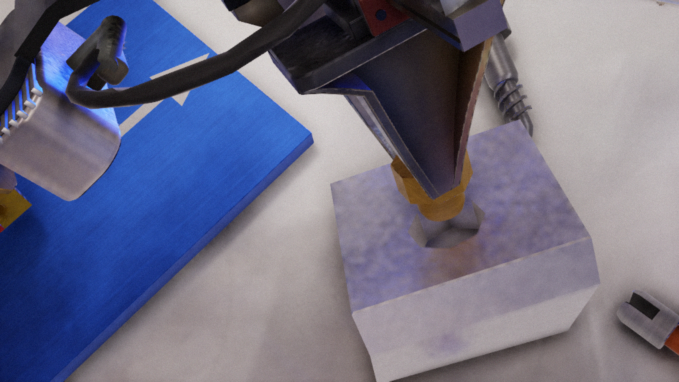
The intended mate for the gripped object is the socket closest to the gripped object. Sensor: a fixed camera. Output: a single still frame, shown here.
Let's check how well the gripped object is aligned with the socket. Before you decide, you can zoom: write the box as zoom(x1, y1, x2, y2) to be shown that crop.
zoom(380, 120, 520, 260)
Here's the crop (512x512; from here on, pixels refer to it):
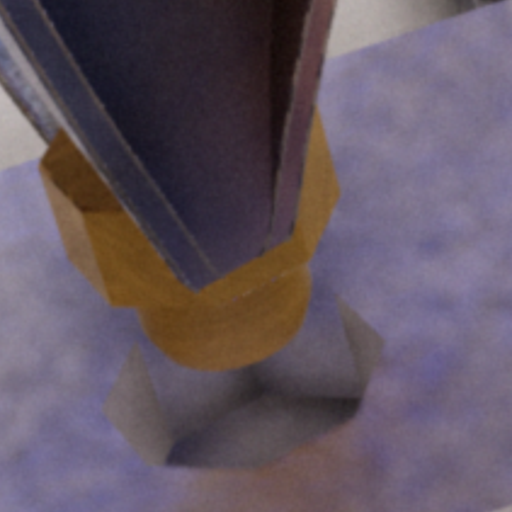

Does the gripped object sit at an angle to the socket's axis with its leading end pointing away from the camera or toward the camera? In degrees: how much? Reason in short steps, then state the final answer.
If it were straight, the gripped object would be seen about 53° from end-on
It's seen about 54° from end-on
Its back end leans 54 - 53 = 1° away from the camera, so its leading end points toward the camera
Answer: Toward, 1 degree

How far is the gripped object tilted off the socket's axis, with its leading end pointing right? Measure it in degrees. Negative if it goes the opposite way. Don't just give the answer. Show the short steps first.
Leading end at [232, 324]
10 mm back along its center line: [206, 238]
If it were straight, that would be at [204, 239]
The difference has a component of 2.1 px right
At about 11.27 px/mm, that's 2.1 / 11.27 = 0.2 mm
Its back end leans asin(0.2 / 10) = 1° that way, so its leading end points left
Answer: -1

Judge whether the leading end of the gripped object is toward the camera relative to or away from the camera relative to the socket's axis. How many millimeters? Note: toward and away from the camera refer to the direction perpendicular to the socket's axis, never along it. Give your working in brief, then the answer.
Leading end at [232, 324], socket at [241, 375]
Gap along the axis ≈ 0.4 mm
Pushed straight in, it lands at [233, 327]
Its miss has a component of 48.0 px away from the camera
Scale that way ≈ 6.75 px/mm
Offset = 48.0 / 6.75 = 7.1 mm
Answer: Away, 7.1 mm
